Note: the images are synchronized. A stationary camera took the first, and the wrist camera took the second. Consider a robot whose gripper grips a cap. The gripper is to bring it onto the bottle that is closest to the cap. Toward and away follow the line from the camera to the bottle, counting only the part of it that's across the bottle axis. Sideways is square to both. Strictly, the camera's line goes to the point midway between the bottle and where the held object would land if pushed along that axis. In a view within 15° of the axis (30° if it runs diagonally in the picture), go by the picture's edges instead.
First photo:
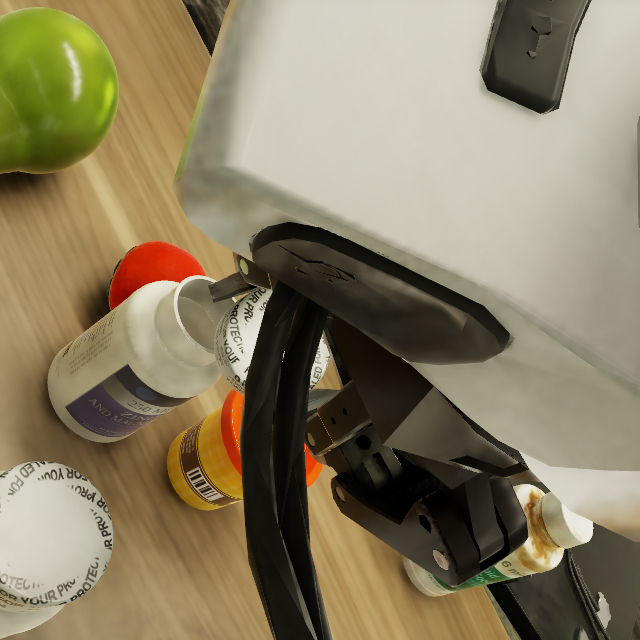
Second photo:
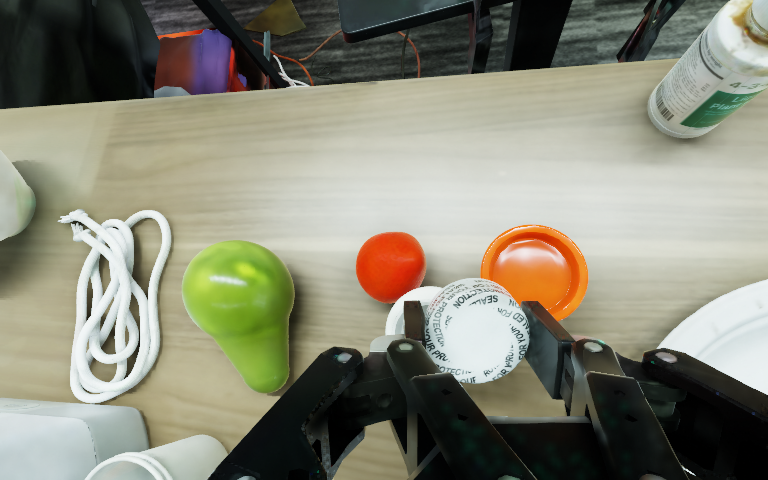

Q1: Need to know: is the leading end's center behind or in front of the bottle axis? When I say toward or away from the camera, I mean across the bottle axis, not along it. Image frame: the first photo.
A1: Behind

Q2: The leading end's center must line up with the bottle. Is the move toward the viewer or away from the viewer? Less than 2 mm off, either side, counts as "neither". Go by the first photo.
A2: Toward
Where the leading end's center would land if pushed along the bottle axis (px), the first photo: [248, 356]

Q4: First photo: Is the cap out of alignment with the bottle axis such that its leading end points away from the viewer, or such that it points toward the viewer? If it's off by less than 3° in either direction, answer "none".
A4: Away

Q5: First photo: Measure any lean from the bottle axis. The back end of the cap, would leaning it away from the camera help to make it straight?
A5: Yes
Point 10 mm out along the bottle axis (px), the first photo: [227, 303]
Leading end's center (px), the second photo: [471, 319]
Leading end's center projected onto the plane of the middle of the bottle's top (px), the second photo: [471, 319]
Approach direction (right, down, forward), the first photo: [-0.67, 0.40, 0.62]
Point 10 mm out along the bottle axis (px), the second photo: [423, 336]
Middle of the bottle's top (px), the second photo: [426, 334]
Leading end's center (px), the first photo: [263, 347]
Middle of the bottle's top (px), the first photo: [210, 314]

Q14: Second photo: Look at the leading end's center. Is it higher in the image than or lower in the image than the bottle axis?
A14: Higher

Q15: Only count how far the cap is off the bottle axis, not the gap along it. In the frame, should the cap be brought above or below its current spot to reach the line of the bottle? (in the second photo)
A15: Below
